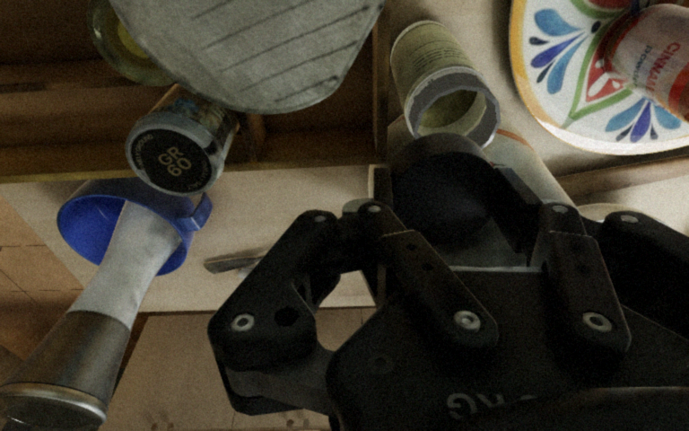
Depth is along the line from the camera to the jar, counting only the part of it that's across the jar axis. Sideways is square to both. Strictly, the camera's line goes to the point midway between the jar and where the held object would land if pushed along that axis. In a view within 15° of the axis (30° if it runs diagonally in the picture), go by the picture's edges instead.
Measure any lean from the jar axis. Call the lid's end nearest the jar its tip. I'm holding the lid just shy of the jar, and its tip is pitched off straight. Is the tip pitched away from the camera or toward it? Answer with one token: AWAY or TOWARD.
AWAY

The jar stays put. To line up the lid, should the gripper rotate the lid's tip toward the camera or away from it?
Rotate the tip 7° toward the camera.

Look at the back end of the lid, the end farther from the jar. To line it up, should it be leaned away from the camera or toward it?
Away

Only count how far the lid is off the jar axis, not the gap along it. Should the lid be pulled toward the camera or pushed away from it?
pulled

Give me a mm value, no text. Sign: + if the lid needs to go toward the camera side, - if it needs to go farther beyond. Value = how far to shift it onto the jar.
5.2

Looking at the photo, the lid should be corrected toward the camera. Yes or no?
Yes

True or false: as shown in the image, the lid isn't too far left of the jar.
False

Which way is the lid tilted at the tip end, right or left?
Left
